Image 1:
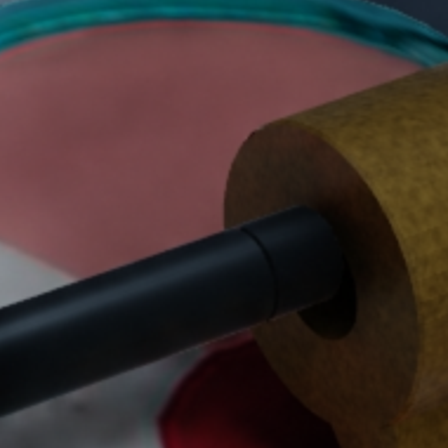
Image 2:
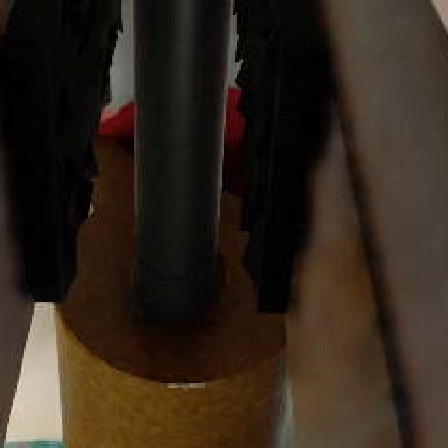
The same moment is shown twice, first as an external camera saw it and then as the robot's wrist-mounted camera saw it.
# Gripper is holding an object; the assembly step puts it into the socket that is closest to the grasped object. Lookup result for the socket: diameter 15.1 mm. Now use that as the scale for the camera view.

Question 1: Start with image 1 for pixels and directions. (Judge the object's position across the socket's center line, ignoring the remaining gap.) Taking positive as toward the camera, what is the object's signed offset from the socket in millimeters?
+3.4 mm
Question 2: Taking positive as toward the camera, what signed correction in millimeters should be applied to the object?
-3.4 mm
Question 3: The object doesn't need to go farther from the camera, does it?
Yes, it does.
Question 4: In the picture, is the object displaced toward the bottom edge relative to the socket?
No
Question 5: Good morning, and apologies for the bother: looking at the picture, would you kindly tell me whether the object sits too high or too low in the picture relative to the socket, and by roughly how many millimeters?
Too high, by 3.2 mm
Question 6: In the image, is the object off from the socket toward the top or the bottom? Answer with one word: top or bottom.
top
